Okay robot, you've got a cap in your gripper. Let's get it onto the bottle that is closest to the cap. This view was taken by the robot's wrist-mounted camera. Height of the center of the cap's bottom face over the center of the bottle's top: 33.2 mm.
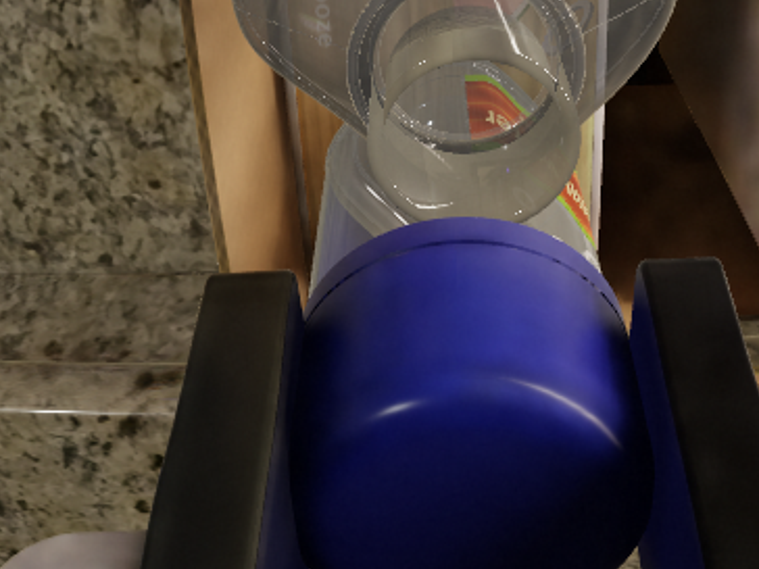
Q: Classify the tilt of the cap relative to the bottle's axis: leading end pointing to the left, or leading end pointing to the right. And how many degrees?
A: 1° right

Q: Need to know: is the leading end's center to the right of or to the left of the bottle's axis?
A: Left

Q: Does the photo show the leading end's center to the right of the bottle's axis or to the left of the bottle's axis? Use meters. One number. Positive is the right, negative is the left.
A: -0.0031

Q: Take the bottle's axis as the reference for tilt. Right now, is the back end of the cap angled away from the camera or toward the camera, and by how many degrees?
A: Toward the camera, 2 degrees

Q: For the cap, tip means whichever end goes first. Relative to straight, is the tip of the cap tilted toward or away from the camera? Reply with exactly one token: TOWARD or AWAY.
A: AWAY

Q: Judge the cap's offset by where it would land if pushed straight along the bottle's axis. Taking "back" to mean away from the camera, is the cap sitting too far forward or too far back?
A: too far back

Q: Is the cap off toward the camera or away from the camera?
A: away from the camera
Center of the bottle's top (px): x=474, y=144
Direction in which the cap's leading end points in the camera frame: [0.02, -0.41, 0.91]
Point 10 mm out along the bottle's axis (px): x=479, y=188
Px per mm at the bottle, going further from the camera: 7.5
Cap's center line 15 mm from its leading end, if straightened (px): x=468, y=471
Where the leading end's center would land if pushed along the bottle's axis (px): x=450, y=173
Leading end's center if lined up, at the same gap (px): x=493, y=321
